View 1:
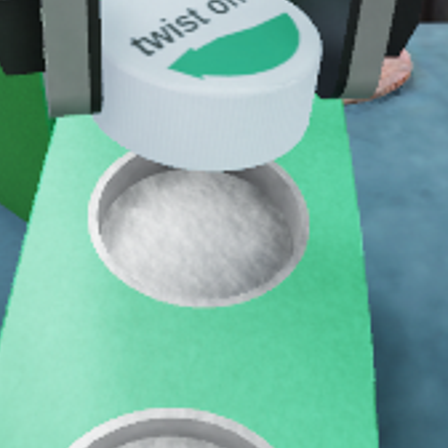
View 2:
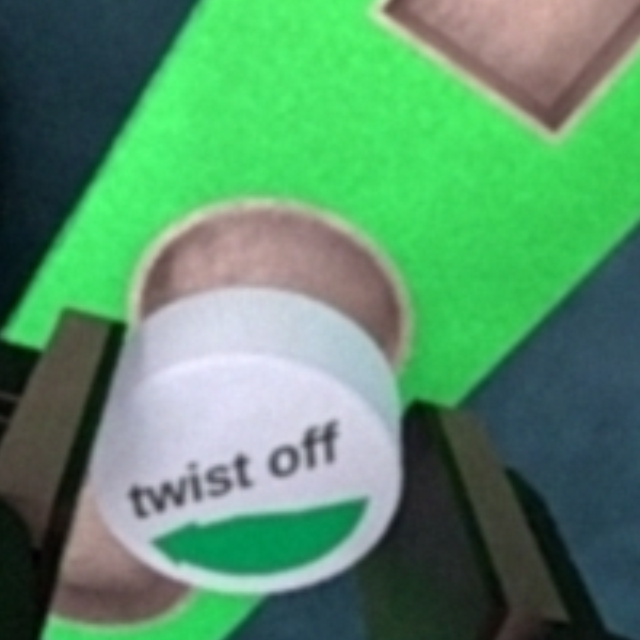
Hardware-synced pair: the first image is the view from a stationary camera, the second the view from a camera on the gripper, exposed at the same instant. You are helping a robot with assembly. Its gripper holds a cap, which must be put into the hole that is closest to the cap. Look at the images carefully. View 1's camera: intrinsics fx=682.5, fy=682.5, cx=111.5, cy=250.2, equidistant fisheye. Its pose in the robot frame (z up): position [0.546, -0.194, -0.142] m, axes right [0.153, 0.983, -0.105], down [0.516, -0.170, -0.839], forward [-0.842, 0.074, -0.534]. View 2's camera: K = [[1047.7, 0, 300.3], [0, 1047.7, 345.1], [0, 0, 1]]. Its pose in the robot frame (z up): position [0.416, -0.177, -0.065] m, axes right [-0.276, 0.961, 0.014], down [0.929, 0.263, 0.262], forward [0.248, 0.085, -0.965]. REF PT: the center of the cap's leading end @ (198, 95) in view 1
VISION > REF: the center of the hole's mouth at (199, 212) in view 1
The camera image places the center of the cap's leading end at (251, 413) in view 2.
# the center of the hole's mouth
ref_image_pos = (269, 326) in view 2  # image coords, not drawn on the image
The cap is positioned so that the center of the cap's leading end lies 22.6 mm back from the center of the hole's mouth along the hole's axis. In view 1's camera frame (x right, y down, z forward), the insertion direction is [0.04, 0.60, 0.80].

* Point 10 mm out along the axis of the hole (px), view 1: (203, 171)
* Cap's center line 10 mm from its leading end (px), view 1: (205, 37)
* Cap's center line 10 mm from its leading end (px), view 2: (246, 472)
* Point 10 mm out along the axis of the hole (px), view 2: (260, 371)
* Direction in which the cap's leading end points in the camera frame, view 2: [0.00, -0.55, 0.83]
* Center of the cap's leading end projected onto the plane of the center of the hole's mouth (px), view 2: (272, 303)
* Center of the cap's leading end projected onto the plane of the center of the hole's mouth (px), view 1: (191, 197)
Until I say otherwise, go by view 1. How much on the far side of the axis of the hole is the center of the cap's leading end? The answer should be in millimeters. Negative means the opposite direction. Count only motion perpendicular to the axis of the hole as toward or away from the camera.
3
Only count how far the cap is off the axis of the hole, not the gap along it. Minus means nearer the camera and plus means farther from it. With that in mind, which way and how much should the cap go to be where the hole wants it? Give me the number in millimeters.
-3 mm
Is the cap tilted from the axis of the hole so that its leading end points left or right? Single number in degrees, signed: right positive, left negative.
-3
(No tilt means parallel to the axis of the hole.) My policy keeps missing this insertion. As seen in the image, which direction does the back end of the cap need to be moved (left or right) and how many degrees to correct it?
Left, 3 degrees
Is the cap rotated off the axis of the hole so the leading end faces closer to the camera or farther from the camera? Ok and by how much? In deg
4° closer
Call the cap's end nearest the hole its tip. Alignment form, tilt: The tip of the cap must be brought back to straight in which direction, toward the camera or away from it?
The tip must be brought back 4° away from the camera.
